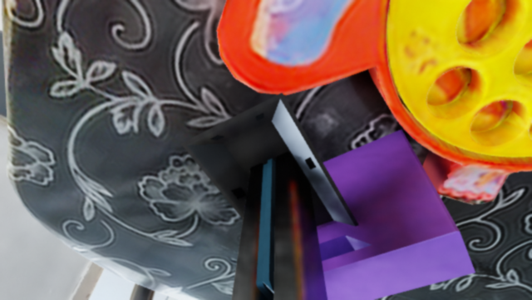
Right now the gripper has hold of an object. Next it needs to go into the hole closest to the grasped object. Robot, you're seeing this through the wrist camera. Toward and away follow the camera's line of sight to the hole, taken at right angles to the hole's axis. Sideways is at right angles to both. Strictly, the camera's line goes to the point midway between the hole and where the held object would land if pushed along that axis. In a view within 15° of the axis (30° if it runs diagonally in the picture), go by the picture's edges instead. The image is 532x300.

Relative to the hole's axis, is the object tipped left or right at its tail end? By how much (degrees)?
1° right

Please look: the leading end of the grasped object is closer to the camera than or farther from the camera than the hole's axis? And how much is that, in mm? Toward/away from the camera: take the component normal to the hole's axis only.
9.1 mm farther
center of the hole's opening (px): (322, 251)
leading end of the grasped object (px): (312, 233)
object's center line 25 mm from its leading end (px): (286, 194)
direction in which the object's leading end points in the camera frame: [0.50, 0.73, 0.46]
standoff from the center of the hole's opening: 2.6 mm
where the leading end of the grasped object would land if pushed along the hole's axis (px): (315, 236)
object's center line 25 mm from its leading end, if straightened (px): (285, 196)
